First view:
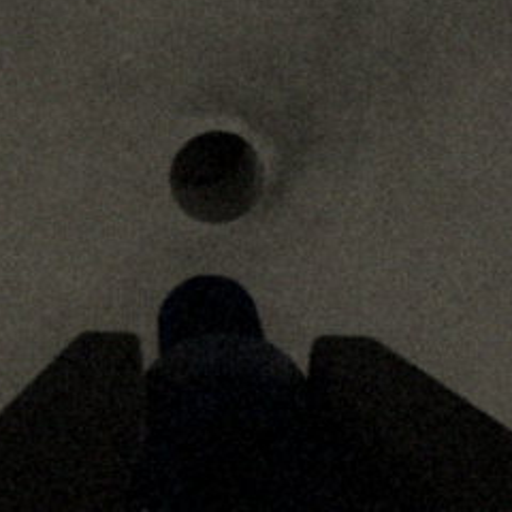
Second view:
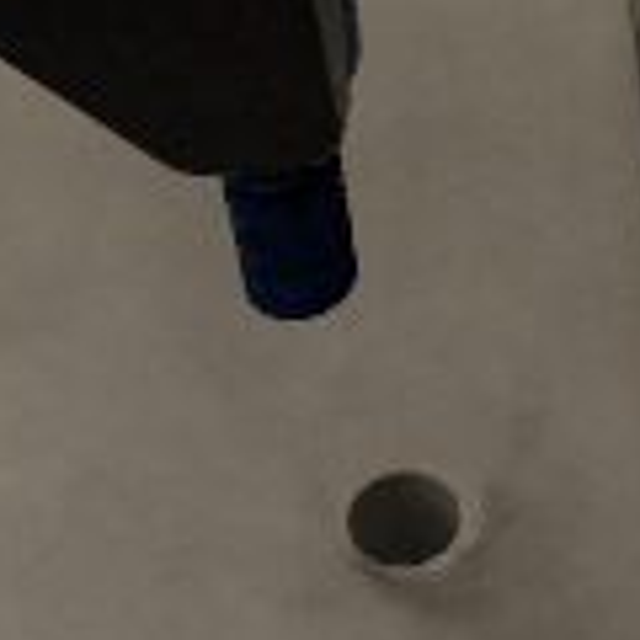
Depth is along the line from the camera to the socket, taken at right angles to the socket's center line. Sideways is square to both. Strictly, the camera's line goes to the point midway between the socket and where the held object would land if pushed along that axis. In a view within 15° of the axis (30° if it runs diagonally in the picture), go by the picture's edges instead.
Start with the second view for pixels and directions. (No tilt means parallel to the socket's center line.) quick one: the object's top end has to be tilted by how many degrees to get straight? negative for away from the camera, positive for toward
+3°

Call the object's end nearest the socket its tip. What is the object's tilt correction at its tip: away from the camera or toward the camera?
The tip needs 3° away from the camera.

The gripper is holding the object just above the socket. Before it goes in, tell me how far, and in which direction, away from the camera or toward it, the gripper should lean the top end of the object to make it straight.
3 degrees, toward the camera

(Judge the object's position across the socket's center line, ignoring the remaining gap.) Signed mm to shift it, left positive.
-4 mm

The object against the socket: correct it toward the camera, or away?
toward the camera
